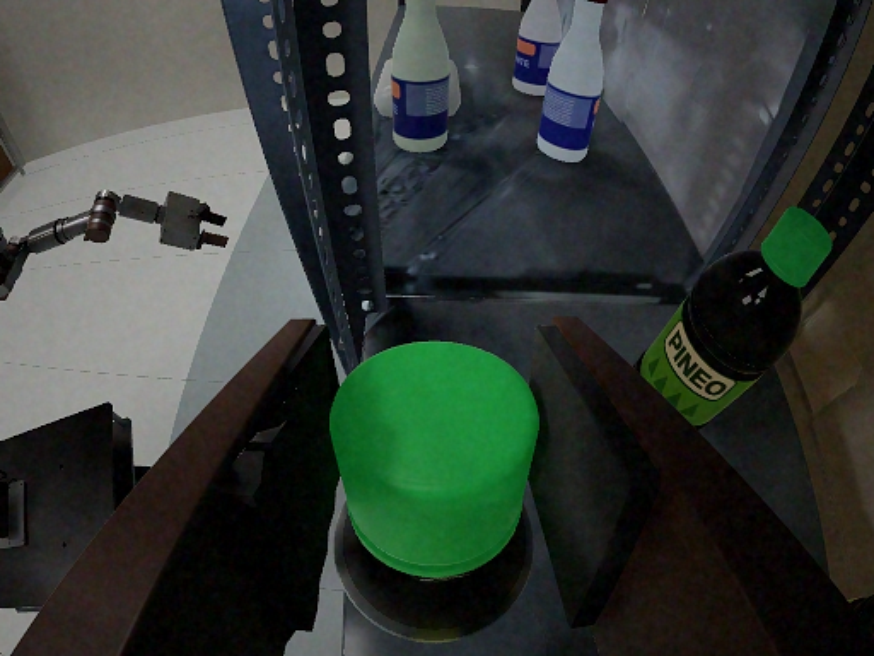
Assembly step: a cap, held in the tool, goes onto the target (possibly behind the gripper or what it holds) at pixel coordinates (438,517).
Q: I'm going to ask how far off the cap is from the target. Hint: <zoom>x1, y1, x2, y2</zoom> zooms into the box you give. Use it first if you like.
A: <zoom>320, 380, 580, 640</zoom>
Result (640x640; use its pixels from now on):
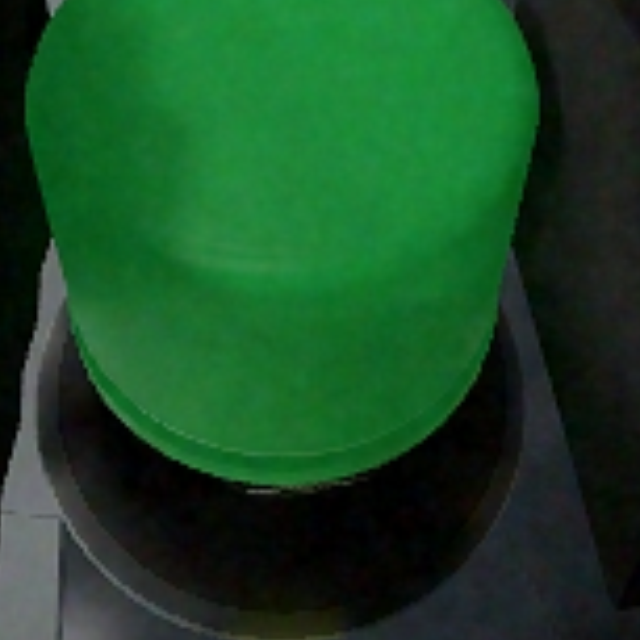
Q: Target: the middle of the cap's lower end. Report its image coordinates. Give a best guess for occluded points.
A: (283, 293)
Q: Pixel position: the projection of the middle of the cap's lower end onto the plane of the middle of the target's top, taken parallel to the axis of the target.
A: (281, 310)
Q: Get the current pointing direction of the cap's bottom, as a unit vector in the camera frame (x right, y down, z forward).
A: [0.00, 0.81, 0.59]
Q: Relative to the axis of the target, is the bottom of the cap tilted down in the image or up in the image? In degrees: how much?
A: down, 19.1 deg
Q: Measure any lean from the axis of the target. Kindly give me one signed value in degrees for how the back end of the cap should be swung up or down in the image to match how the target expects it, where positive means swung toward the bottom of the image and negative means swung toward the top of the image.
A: +19.1°
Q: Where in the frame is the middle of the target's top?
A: (292, 339)
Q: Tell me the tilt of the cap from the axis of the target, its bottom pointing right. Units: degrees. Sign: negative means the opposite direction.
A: 1.3
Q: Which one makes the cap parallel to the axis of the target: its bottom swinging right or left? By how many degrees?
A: left, 1.3 deg
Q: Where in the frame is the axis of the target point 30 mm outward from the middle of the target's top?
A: (307, 245)
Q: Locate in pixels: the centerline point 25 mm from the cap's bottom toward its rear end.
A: (281, 56)
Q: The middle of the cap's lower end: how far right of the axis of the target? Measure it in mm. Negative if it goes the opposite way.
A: -0.8
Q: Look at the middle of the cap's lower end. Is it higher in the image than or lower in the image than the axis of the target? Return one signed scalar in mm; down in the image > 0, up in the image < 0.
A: -2.3
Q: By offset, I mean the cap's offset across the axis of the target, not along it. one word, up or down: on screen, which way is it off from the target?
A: up
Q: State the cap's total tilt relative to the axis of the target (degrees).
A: 19.2 deg
